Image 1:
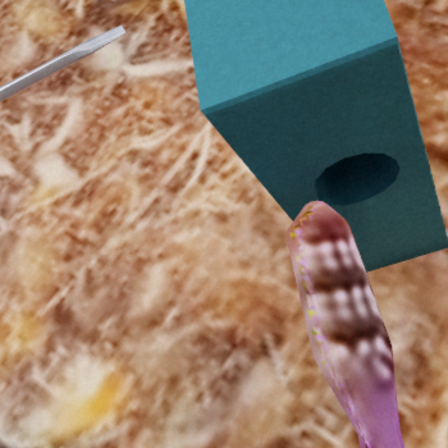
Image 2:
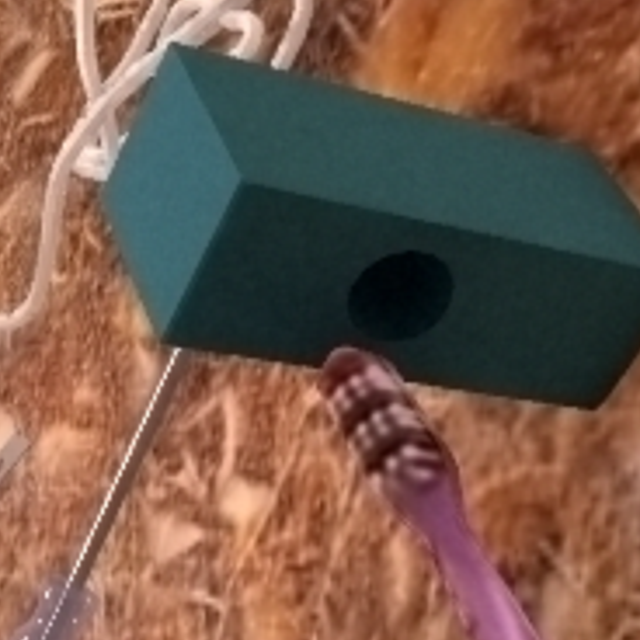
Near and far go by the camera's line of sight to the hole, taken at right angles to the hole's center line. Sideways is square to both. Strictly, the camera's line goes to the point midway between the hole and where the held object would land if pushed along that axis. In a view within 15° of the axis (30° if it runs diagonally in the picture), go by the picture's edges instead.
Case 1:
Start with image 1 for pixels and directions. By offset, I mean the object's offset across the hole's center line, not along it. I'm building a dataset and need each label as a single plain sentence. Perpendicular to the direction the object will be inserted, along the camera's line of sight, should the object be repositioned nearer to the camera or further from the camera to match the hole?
It should be repositioned further from the camera.

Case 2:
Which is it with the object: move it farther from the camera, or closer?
Move it farther from the camera, 8 mm.

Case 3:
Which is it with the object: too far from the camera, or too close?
Too close to the camera, 8 mm.

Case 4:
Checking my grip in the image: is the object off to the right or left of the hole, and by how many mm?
Left, 9 mm

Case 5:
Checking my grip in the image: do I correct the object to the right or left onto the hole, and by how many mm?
Right, 9 mm

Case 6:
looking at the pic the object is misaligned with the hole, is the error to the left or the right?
to the left
